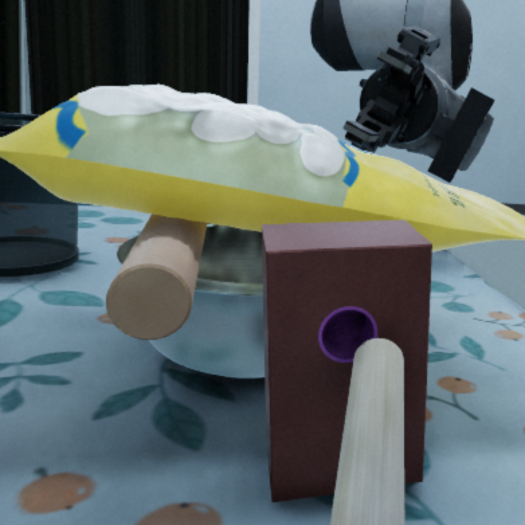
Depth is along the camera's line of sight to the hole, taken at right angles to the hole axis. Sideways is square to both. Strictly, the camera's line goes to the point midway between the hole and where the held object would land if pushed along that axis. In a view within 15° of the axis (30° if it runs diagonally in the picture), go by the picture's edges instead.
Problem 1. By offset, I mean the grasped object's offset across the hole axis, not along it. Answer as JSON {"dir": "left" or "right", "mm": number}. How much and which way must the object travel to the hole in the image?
{"dir": "left", "mm": 6}
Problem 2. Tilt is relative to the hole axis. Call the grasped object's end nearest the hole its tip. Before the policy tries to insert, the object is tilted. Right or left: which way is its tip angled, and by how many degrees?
Right, 14.5 degrees
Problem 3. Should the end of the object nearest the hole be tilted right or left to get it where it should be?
left
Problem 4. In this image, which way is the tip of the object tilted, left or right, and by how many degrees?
Right, 14.5 degrees
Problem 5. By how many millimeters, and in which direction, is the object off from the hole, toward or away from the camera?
7 mm away from the camera
